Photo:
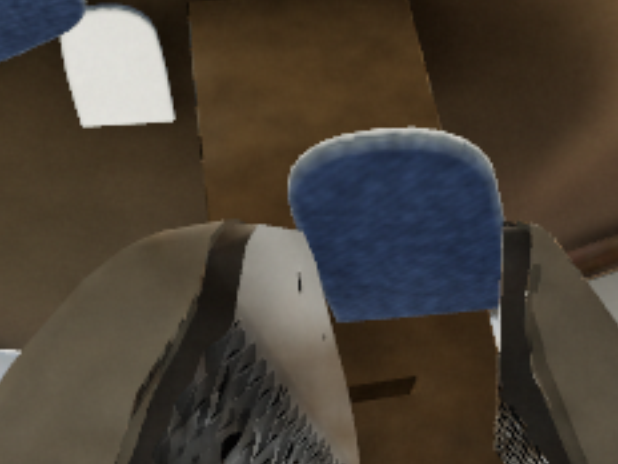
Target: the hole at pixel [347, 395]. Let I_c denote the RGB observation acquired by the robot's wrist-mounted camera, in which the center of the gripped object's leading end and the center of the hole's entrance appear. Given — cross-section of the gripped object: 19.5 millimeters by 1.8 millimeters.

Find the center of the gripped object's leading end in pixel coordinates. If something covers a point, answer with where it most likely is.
(423, 309)

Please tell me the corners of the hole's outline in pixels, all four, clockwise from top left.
(273, 396), (417, 375), (421, 392), (276, 413)

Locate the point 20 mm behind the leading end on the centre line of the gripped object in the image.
(402, 231)

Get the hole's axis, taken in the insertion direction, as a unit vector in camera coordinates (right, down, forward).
[-0.09, 0.59, 0.80]

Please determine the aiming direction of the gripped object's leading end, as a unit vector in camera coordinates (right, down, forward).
[0.13, 0.59, 0.80]

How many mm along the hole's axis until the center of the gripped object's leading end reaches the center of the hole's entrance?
30 mm

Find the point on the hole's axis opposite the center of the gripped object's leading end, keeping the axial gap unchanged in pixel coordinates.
(363, 320)

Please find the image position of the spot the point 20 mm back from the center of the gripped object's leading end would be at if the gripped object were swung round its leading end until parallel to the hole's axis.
(450, 230)

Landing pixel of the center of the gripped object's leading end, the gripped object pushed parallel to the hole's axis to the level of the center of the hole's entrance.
(395, 386)

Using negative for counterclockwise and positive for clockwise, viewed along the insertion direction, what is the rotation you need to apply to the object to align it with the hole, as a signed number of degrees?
-9°

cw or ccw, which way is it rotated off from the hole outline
cw

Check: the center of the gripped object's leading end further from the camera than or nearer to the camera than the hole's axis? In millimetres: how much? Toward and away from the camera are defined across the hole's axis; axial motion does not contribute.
3 mm further

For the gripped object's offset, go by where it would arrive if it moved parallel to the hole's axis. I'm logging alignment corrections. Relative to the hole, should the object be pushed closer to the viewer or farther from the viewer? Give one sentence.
It should be pushed closer to the viewer.

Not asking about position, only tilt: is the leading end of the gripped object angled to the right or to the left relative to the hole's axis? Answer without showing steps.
Right

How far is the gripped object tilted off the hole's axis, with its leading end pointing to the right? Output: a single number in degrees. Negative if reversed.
12

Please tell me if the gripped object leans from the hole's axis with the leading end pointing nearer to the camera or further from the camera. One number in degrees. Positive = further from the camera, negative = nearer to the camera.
3

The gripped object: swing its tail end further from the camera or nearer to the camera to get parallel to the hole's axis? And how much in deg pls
3 deg further

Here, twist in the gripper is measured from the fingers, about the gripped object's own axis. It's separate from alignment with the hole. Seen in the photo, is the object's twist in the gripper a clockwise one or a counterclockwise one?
It's a counterclockwise twist.
